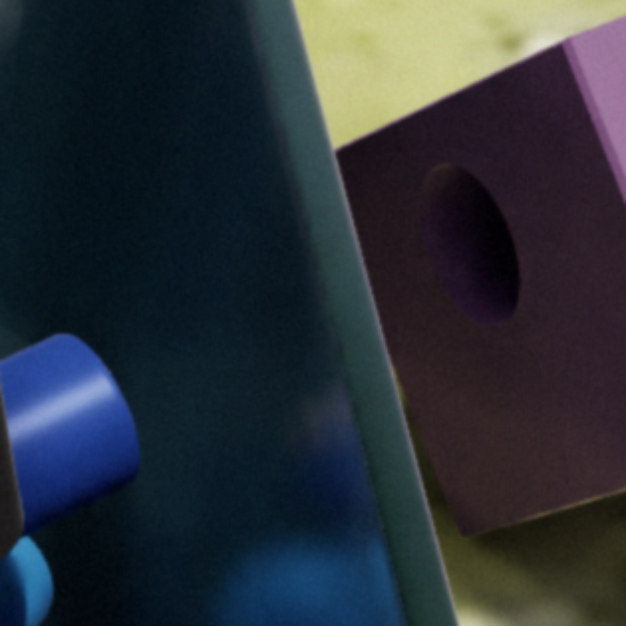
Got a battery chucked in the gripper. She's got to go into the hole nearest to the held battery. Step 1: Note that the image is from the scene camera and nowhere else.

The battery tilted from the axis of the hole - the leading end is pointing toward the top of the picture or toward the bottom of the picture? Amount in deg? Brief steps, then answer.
Leading end at (113, 399)
10 mm back along its center line: (10, 449)
If it were straight, that would be at (10, 440)
The difference has a component of 8.8 px toward the bottom of the picture
At about 12.19 px/mm, that's 8.8 / 12.19 = 0.7 mm
Its rear end leans asin(0.7 / 10) = 4° that way, so its leading end points toward the top of the picture
Answer: up, 4°
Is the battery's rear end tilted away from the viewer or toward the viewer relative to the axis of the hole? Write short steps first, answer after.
If it were straight, the battery would be seen about 65° from end-on
It's seen about 69° from end-on
Its rear end leans 69 - 65 = 4° away from the viewer, so its leading end points toward the viewer
Answer: away
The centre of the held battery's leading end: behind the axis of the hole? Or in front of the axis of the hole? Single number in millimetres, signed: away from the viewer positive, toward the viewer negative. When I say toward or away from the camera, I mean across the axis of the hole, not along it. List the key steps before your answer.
Leading end at (113, 399), hole at (469, 244)
Gap along the axis ≈ 40.0 mm
Pushed straight in, it lands at (502, 245)
Its miss has a component of 31.3 px toward the viewer
Scale that way ≈ 5.68 px/mm
Offset = 31.3 / 5.68 = 5.5 mm
Answer: -5.5
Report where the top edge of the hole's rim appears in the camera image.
(437, 164)
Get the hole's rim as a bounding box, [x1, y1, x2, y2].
[419, 163, 520, 325]
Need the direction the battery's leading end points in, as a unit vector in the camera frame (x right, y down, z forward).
[0.83, -0.41, 0.39]
